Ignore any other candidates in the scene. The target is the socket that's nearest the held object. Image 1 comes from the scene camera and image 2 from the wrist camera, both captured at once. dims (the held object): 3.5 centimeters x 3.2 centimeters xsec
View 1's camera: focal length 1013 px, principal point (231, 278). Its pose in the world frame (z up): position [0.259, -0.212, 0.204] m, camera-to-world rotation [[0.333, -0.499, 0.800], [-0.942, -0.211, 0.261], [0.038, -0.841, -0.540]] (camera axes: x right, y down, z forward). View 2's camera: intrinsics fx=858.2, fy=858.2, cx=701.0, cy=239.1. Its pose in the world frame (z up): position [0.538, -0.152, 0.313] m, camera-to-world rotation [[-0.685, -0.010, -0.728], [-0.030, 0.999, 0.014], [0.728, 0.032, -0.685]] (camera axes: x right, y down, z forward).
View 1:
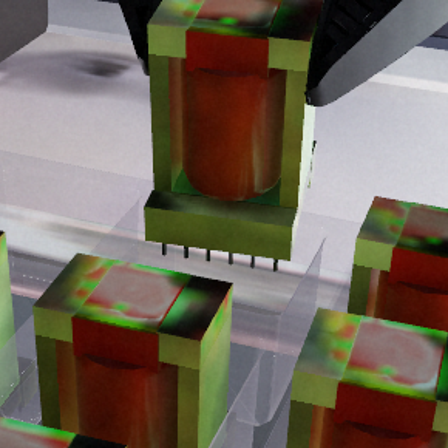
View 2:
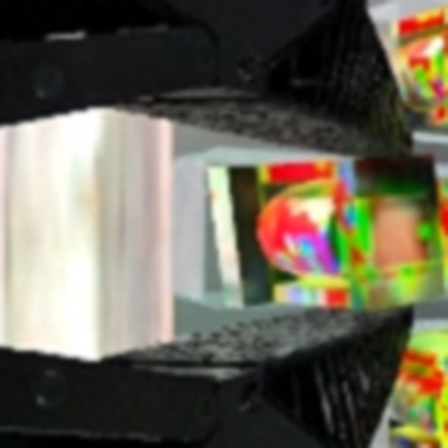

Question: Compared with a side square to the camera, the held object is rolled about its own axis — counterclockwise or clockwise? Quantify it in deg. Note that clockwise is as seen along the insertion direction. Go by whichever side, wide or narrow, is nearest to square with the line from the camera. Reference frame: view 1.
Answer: clockwise, 11 deg
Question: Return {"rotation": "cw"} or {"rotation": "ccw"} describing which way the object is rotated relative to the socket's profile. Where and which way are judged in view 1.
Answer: {"rotation": "ccw"}
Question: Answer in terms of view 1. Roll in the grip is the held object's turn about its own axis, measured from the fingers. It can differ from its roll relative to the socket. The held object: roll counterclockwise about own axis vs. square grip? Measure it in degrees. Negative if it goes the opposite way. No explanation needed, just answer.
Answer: 7
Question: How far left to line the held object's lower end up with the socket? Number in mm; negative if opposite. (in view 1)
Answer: 2
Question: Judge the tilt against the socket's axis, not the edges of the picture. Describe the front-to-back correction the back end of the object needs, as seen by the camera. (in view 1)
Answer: Leaning away from the camera
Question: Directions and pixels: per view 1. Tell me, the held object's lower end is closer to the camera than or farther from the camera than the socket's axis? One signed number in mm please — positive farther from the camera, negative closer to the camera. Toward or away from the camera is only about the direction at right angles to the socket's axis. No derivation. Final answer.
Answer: 4
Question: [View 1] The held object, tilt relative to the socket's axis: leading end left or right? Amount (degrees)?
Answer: right, 1 deg
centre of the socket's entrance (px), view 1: (223, 252)
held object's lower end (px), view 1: (233, 223)
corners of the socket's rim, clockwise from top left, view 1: (175, 197), (330, 229), (281, 318), (106, 277)
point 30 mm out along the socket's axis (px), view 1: (228, 133)
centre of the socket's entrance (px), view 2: (290, 230)
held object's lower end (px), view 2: (280, 228)
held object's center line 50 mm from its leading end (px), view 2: (397, 230)
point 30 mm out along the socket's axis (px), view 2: (340, 233)
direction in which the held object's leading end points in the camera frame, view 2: [-0.80, -0.02, 0.60]
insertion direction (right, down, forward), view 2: [-0.73, -0.03, 0.69]
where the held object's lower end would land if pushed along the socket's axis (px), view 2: (271, 227)
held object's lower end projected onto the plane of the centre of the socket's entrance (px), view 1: (232, 243)
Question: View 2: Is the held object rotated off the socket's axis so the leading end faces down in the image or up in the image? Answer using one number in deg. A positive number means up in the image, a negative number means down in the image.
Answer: -1
